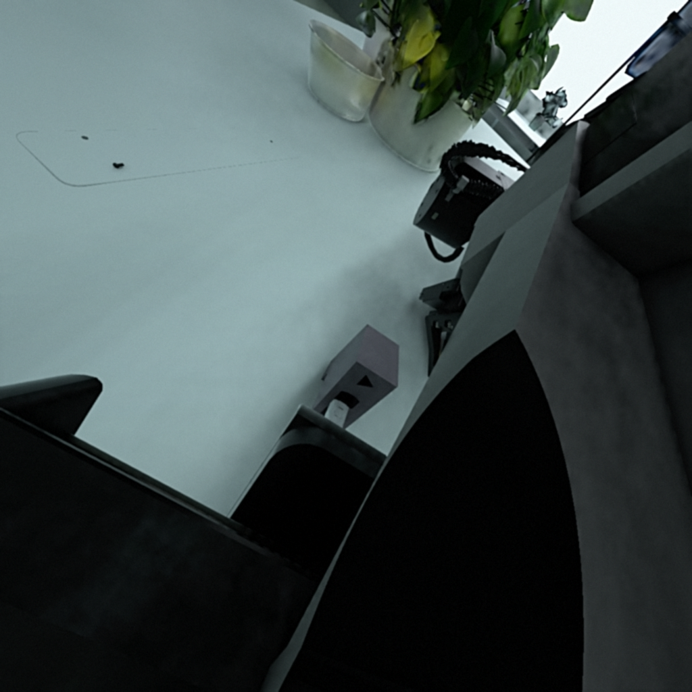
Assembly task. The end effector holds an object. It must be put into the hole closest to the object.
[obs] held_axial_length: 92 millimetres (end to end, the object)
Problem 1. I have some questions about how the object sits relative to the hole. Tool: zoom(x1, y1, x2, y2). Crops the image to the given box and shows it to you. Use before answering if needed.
zoom(300, 350, 400, 450)
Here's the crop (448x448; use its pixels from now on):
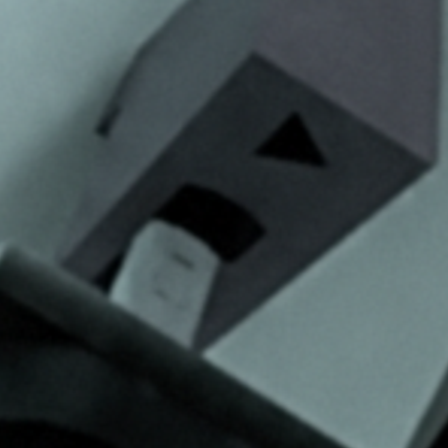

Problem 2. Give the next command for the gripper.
Tilt the object's rear end 3° to the right and 4° toward the viewer, pivoting on its leading end. Shift the object 0.3 cm to the right and 0.3 cm toward the viewer. Then push it straight in.

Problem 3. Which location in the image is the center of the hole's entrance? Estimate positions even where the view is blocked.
(211, 222)

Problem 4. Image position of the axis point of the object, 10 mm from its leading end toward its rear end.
(153, 310)

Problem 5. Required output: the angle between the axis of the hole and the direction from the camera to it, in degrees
50

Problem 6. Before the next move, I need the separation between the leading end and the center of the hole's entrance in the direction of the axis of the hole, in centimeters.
0.4

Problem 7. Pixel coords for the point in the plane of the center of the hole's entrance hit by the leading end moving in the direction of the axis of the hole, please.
(184, 228)

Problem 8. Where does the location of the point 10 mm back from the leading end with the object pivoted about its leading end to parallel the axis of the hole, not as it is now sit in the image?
(158, 309)
